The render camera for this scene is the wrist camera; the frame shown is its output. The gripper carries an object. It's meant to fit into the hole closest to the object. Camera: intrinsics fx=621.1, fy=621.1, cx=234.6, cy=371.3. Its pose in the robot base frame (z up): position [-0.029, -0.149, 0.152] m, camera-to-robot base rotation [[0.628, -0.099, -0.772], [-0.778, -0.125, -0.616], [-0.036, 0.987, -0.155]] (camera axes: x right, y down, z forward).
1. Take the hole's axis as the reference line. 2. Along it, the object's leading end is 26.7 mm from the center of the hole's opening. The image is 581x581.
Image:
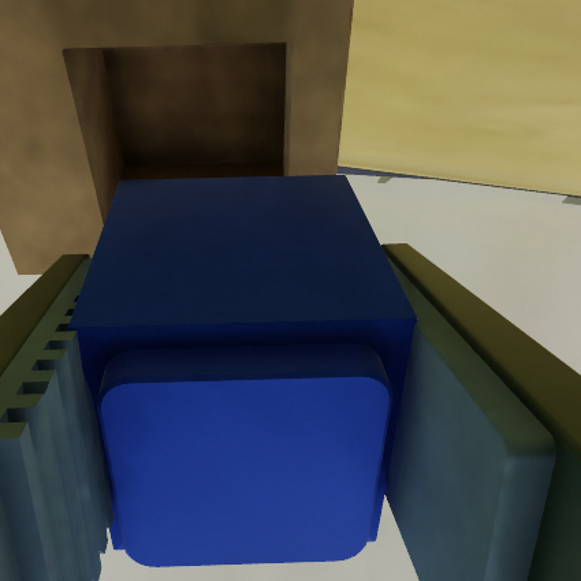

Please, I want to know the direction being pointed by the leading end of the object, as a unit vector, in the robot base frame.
[-0.58, -0.40, -0.71]

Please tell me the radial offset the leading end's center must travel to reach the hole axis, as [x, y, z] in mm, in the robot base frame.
[-1.9, 10.1, -2.8]

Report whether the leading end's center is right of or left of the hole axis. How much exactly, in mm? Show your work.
Leading end at [234, 278], hole at [187, 152]
Gap along the axis ≈ 26.7 mm
Pushed straight in, it lands at [237, 181]
Its miss has a component of 52.7 px right
Scale that way ≈ 5.56 px/mm
Offset = 52.7 / 5.56 = 9.5 mm
Final answer: Right, 9.5 mm

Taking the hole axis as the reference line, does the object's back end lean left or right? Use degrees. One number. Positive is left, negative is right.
-2

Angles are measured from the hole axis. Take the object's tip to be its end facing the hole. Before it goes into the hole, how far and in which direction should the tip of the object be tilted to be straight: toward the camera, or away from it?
14° toward the camera

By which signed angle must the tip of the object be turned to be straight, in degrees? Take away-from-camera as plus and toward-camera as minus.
-14°

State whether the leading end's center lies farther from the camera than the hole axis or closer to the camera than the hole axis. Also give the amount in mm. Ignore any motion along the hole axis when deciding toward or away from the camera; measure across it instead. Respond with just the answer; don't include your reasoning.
Farther, 4.8 mm

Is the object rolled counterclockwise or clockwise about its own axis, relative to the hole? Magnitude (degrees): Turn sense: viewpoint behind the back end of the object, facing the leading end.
Clockwise, 1°

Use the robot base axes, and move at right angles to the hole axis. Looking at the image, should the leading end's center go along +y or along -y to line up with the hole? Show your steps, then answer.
Move right ≈ -9.5 mm, along [0.57, -0.82, 0.04]
Move farther from the camera ≈ -4.8 mm, along [-0.71, -0.47, 0.52]
y: -9.5 × -0.82 + -4.8 × -0.47 = 10.0 mm
Final answer: +y

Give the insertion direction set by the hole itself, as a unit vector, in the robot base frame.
[-0.41, -0.32, -0.86]
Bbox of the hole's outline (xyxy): [61, 42, 293, 236]
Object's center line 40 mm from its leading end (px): [244, 460]
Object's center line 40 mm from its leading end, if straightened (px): [226, 511]
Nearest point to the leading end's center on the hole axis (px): [174, 248]
